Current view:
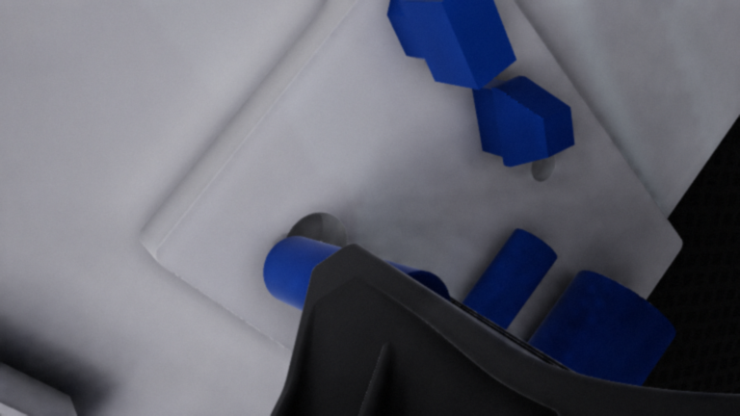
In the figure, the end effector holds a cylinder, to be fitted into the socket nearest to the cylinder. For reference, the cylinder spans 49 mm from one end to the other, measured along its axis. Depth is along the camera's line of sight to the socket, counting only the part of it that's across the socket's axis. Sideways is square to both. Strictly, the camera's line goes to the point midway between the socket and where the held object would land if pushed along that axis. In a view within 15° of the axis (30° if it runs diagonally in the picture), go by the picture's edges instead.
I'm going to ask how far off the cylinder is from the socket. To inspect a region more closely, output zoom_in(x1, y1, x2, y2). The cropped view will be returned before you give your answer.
zoom_in(200, 170, 390, 360)
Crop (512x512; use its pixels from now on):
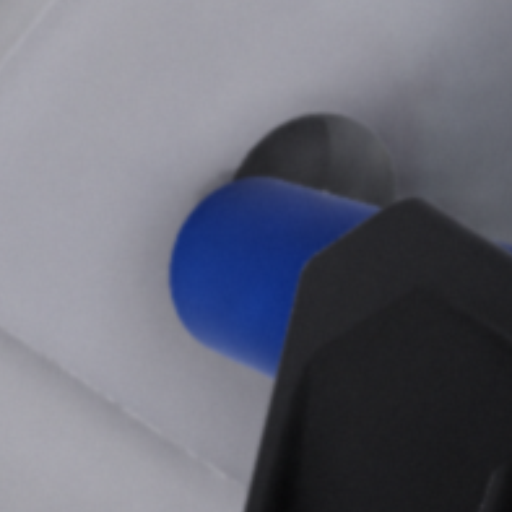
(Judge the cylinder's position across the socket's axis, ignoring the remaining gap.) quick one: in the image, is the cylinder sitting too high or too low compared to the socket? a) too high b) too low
b
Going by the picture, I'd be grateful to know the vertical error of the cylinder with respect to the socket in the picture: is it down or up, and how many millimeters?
Down, 8 mm
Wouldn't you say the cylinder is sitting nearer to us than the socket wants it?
Yes
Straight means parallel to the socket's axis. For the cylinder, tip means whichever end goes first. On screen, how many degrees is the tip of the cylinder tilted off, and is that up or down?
8.3°, down
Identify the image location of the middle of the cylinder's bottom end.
(250, 266)
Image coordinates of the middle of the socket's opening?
(313, 205)
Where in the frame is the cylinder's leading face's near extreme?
(182, 220)
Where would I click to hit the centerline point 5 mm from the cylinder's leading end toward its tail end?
(277, 276)
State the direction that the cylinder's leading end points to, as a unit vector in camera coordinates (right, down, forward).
[-0.54, -0.10, 0.84]
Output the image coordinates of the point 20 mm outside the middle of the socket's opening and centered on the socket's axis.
(423, 278)
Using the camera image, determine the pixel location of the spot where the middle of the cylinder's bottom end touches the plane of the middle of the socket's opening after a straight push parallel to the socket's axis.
(233, 253)
